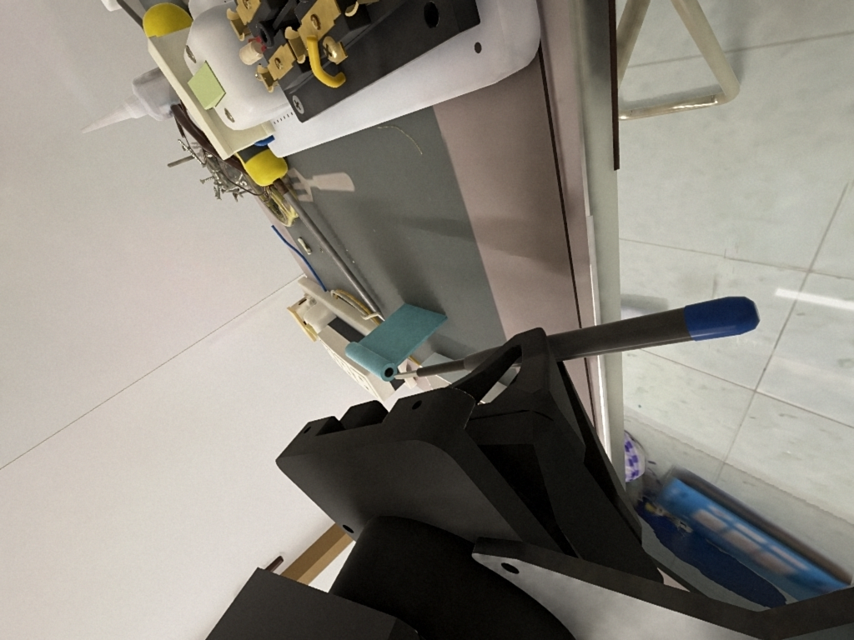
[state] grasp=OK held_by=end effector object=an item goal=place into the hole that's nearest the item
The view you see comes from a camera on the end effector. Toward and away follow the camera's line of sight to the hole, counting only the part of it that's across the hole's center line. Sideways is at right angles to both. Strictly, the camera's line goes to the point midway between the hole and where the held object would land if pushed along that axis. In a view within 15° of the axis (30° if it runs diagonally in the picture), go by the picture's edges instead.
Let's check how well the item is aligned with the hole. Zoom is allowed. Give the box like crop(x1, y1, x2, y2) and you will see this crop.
crop(350, 320, 450, 420)
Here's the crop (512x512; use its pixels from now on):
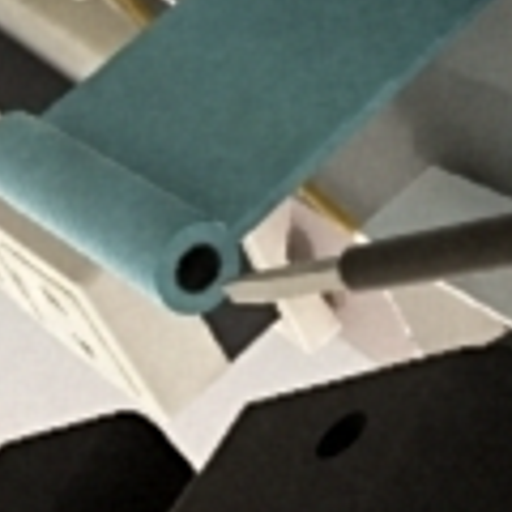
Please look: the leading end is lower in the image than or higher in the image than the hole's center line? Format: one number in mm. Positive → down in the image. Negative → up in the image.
0.6
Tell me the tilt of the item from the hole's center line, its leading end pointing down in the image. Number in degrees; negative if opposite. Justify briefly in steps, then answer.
Leading end at (228, 292)
50 mm back along its center line: (468, 248)
If it were straight, that would be at (458, 436)
The difference has a component of 164.1 px up in the image
At about 8.82 px/mm, that's 164.1 / 8.82 = 18.6 mm
Its rear end leans asin(18.6 / 50) = 22° that way, so its leading end points down in the image
Final answer: 22
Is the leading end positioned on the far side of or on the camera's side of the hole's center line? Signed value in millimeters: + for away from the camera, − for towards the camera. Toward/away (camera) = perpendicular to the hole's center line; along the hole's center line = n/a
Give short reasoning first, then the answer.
Leading end at (228, 292), hole at (198, 268)
Gap along the axis ≈ 3.4 mm
Pushed straight in, it lands at (215, 284)
Its miss has a component of 22.7 px away from the camera
Scale that way ≈ 5.83 px/mm
Offset = 22.7 / 5.83 = 3.9 mm
Final answer: 3.9
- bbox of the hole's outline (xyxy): [175, 244, 220, 293]
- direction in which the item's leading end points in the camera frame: [-0.62, 0.22, 0.75]
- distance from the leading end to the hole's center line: 3.9 mm
